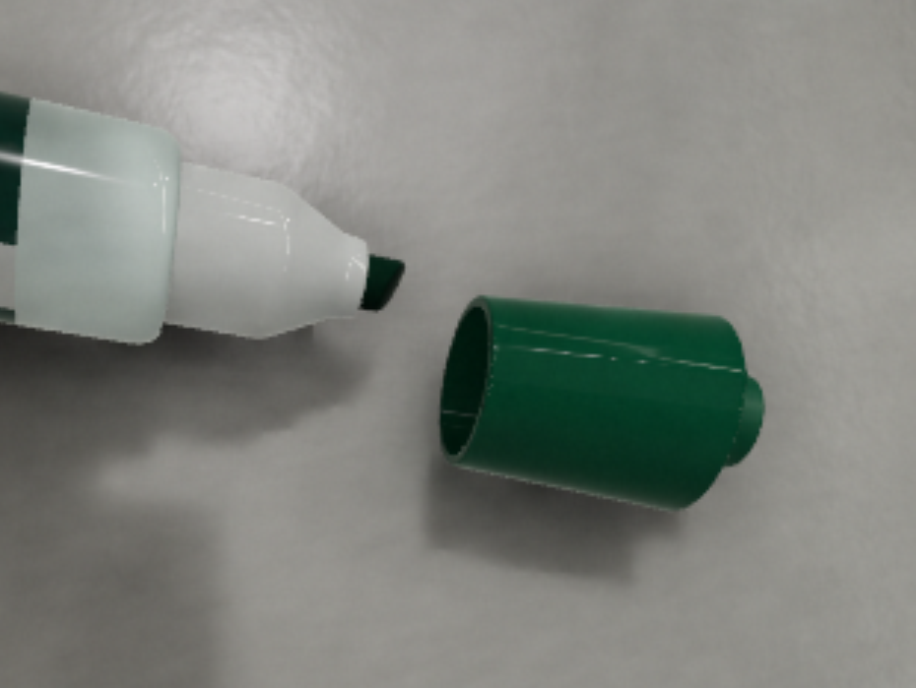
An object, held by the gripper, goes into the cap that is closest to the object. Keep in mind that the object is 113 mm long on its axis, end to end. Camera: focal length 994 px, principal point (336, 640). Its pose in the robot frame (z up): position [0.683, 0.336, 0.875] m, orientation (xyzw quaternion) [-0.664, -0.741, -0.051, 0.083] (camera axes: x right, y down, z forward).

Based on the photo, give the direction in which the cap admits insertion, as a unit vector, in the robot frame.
[-0.02, 1.00, 0.00]
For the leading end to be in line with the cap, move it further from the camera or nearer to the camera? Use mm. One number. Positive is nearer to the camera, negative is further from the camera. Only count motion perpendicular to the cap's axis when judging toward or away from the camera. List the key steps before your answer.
Leading end at (404, 282), cap at (463, 381)
Gap along the axis ≈ 6.3 mm
Pushed straight in, it lands at (469, 293)
Its miss has a component of 9.6 px further from the camera
Scale that way ≈ 2.94 px/mm
Offset = 9.6 / 2.94 = 3.3 mm
So: +3.3
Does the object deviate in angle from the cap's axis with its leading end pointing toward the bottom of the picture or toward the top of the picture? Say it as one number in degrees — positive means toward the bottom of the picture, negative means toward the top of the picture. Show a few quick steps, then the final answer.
Leading end at (404, 282)
30 mm back along its center line: (68, 216)
If it were straight, that would be at (69, 227)
The difference has a component of 9.1 px toward the top of the picture
At about 12.58 px/mm, that's 9.1 / 12.58 = 0.7 mm
Its rear end leans asin(0.7 / 30) = 1° that way, so its leading end points toward the bottom of the picture
So: +1
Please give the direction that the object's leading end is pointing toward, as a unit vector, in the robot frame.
[-0.03, 1.00, -0.09]
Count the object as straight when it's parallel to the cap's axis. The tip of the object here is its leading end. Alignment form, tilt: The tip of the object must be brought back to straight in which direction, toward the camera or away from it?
The tip must be brought back 5° toward the camera.
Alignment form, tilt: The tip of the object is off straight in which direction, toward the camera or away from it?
The tip is off straight by 5° away from the camera.
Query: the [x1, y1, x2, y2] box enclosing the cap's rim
[441, 306, 488, 455]
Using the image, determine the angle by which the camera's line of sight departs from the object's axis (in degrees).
73 degrees
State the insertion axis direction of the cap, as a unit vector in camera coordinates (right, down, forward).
[0.98, 0.09, 0.19]
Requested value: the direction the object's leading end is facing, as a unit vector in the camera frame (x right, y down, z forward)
[0.96, 0.09, 0.27]
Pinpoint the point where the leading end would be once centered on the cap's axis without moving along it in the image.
(398, 372)
